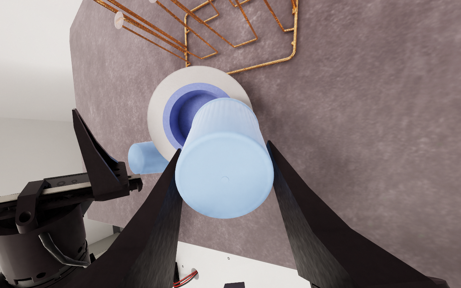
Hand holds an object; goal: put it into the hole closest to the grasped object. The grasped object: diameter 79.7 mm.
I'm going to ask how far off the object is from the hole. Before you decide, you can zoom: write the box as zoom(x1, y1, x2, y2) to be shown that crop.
zoom(140, 40, 320, 220)
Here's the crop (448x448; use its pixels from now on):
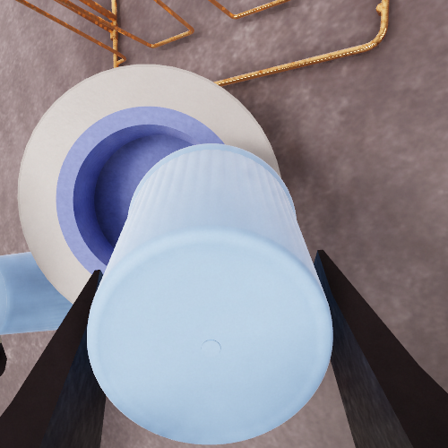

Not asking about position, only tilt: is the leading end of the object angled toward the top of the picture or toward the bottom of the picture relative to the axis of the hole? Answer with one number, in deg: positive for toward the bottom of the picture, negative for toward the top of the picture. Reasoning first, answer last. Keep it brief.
Leading end at (212, 230)
50 mm back along its center line: (212, 266)
If it were straight, that would be at (211, 244)
The difference has a component of 22.4 px toward the bottom of the picture
At about 2.82 px/mm, that's 22.4 / 2.82 = 7.9 mm
Its back end leans asin(7.9 / 50) = 9° that way, so its leading end points toward the top of the picture
=> -9

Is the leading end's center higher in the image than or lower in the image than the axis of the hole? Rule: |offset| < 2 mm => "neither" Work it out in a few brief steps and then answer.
Leading end at (212, 230), hole at (151, 205)
Gap along the axis ≈ 22.2 mm
Pushed straight in, it lands at (212, 226)
Its miss has a component of 21.3 px toward the bottom of the picture
Scale that way ≈ 1.89 px/mm
Offset = 21.3 / 1.89 = 11.3 mm
=> lower
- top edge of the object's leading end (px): (212, 143)
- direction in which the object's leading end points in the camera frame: [-0.03, -0.32, 0.95]
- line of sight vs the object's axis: 14°
